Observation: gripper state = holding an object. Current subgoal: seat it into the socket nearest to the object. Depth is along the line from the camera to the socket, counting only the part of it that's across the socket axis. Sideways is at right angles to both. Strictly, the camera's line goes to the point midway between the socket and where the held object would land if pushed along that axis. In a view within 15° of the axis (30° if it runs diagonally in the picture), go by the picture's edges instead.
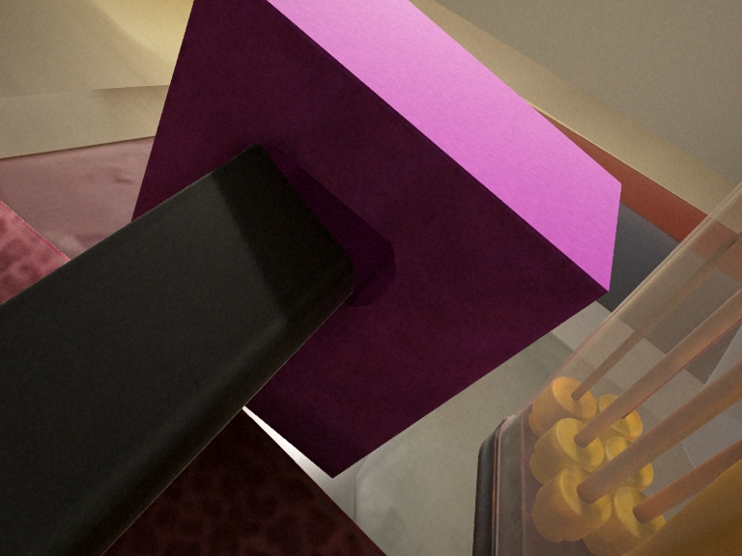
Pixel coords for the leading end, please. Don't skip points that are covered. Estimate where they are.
(293, 231)
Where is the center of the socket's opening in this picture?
(321, 237)
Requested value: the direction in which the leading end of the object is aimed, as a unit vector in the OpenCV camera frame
[0.56, -0.59, 0.58]
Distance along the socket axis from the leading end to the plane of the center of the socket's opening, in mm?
3.9 mm
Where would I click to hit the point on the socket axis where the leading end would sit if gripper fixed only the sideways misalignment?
(313, 245)
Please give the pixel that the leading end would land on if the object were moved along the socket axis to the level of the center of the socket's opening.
(302, 224)
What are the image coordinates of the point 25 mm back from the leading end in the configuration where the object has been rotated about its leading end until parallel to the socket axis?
(228, 287)
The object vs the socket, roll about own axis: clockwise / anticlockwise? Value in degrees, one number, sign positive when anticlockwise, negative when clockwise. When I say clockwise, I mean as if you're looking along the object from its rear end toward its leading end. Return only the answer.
-15
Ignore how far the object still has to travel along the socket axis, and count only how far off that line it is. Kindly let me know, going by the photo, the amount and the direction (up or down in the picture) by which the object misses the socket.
Up, 5.5 mm
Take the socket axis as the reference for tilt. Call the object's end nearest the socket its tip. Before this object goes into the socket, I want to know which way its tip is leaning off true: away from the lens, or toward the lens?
Toward the lens
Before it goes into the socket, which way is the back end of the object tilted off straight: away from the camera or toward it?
The back end is tilted 13° away from the camera.
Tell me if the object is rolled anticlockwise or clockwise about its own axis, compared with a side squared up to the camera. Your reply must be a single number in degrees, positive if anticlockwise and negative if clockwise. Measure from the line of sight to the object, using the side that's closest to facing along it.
-2
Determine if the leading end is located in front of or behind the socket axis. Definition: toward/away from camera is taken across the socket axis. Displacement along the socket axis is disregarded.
behind
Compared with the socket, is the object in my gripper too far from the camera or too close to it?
It's too far from the camera.
